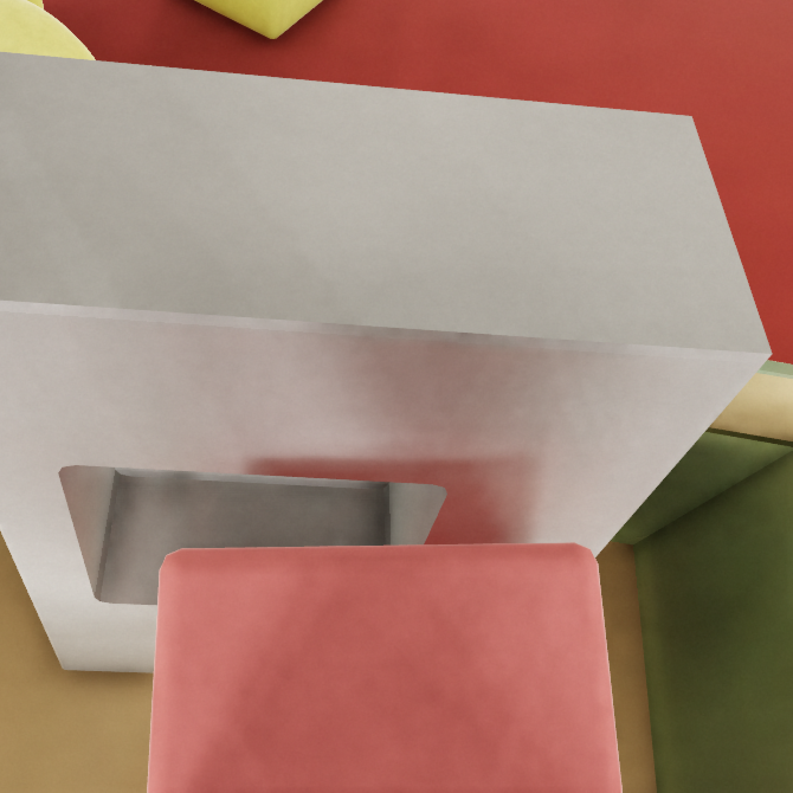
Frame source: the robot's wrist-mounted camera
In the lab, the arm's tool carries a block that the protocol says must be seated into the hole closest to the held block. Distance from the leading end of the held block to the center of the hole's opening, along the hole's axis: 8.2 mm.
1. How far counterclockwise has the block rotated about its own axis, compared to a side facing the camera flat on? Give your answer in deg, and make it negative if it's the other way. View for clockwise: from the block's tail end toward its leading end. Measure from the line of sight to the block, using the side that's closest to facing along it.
-0.6
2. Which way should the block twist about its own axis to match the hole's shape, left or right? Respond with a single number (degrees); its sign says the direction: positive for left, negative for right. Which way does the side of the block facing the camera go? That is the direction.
-8.2
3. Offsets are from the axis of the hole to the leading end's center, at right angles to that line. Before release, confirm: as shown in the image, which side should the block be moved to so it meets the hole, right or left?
Left
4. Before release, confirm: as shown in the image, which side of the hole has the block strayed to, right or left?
Right
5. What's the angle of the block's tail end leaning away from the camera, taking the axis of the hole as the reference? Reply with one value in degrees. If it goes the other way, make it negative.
+15.5
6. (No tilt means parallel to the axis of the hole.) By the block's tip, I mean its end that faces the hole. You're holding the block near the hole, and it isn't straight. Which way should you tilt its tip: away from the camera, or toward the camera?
away
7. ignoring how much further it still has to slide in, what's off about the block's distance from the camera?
it's too close
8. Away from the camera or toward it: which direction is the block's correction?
Away from the camera.
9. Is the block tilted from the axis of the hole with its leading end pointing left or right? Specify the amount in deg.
left, 1.2°
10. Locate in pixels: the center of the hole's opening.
(250, 551)
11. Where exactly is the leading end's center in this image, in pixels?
(375, 566)
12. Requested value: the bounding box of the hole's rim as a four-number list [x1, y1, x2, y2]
[55, 464, 451, 614]
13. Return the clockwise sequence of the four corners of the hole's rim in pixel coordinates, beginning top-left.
(55, 464), (451, 485), (390, 614), (95, 602)
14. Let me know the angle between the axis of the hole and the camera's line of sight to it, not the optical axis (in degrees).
67.3°
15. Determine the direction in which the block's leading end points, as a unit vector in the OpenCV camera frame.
[-0.01, -0.94, 0.35]
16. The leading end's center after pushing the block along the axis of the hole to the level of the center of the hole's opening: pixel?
(374, 522)
